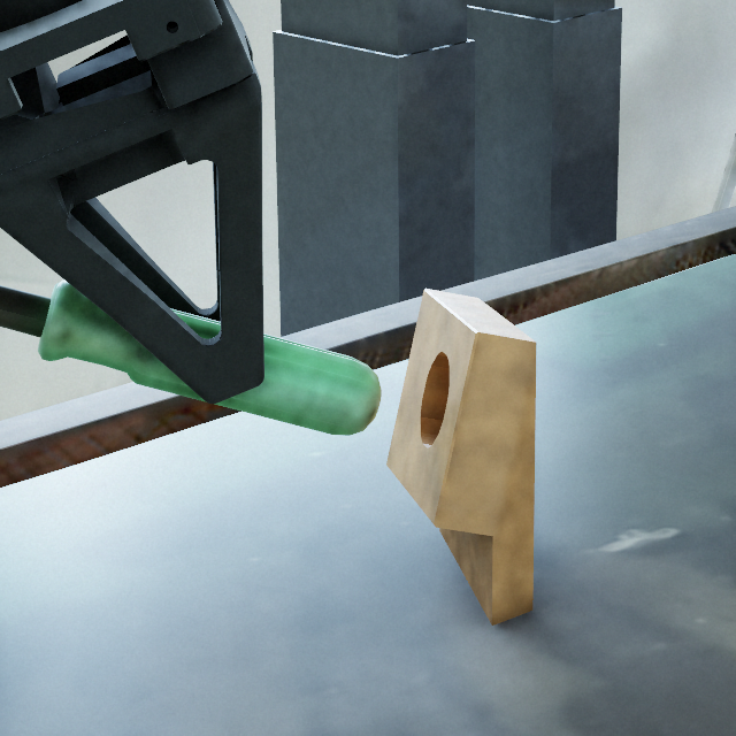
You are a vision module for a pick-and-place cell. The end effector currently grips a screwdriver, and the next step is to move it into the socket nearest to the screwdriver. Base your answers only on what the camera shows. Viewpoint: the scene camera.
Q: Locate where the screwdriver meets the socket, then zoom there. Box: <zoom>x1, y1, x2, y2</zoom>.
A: <zoom>230, 270, 530, 570</zoom>
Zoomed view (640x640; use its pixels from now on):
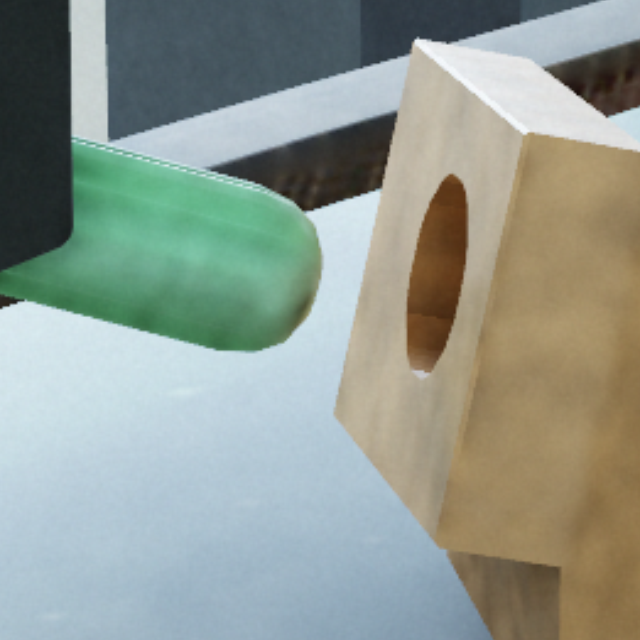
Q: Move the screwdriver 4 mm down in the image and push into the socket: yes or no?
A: No. That move goes the wrong way. Swing the screwdriver's rear end 5° down in the image and 2° closer to the camera, pivoting on its leading end. Move the screwdriver 4 mm up in the image. Then slide it straight in.
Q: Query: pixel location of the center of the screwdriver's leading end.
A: (315, 287)
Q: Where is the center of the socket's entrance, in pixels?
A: (436, 276)
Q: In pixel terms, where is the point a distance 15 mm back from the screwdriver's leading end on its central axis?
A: (190, 254)
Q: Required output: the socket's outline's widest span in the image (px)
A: 206
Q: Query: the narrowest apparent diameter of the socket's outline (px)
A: 52
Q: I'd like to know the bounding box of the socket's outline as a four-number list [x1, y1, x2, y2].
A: [406, 174, 468, 378]
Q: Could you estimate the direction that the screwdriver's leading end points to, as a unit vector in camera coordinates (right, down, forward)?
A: [0.95, 0.25, 0.19]
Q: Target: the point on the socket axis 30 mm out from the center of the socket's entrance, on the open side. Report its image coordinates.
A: (184, 233)
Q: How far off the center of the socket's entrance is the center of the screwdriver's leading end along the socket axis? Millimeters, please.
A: 14 mm
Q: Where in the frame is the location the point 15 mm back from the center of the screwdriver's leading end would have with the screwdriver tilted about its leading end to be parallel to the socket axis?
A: (188, 266)
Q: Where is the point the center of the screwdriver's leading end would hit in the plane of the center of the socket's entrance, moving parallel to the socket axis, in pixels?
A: (429, 306)
